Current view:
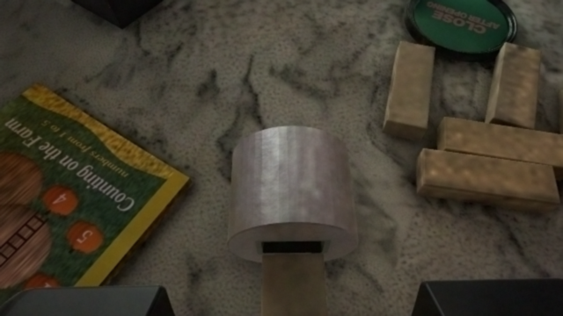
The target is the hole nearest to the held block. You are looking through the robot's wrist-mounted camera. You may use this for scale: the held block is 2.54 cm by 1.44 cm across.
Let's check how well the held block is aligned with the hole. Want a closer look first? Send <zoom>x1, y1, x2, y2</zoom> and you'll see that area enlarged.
<zoom>230, 186, 360, 316</zoom>
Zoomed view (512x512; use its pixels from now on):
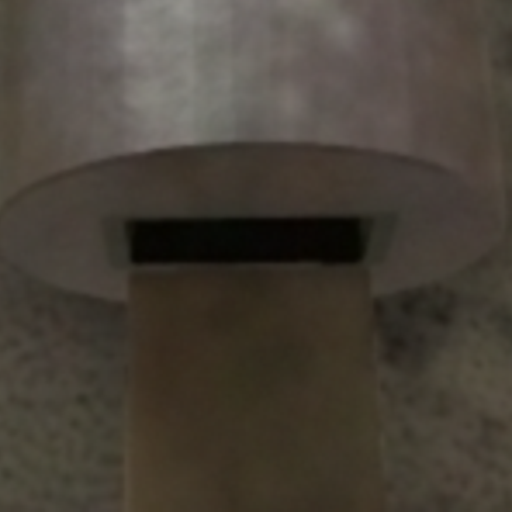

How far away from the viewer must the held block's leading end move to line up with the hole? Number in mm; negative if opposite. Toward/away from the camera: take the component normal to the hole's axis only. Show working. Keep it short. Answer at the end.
Leading end at (249, 284), hole at (248, 241)
Gap along the axis ≈ 5.7 mm
Pushed straight in, it lands at (248, 233)
Its miss has a component of 7.7 px toward the viewer
Scale that way ≈ 2.84 px/mm
Offset = 7.7 / 2.84 = 2.7 mm
Final answer: 2.7

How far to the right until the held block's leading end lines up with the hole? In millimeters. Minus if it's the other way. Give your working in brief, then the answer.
Leading end at (249, 284), hole at (248, 241)
Gap along the axis ≈ 5.7 mm
Pushed straight in, it lands at (248, 233)
Its miss has a component of 0.3 px to the right
Scale that way ≈ 9.03 px/mm
Offset = 0.3 / 9.03 = 0.0 mm
Final answer: 0.0

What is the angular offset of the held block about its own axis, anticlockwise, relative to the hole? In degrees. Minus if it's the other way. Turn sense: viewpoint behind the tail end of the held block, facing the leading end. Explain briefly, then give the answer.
Across its leading end, its midline runs from (132, 287) to (367, 281)
Matched to the hole, that would run from (132, 286) to (367, 283)
So it's rolled about 2° anticlockwise
Final answer: 2

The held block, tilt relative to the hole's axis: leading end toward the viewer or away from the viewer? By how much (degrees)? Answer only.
1° away

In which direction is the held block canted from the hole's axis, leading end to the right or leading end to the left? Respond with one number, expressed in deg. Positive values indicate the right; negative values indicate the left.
0

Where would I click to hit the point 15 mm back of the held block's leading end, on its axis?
(253, 428)

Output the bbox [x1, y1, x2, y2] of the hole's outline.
[123, 216, 376, 264]

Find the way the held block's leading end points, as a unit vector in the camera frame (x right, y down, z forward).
[-0.01, -0.85, 0.52]

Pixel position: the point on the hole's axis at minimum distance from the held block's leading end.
(249, 291)

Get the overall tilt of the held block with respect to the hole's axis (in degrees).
1
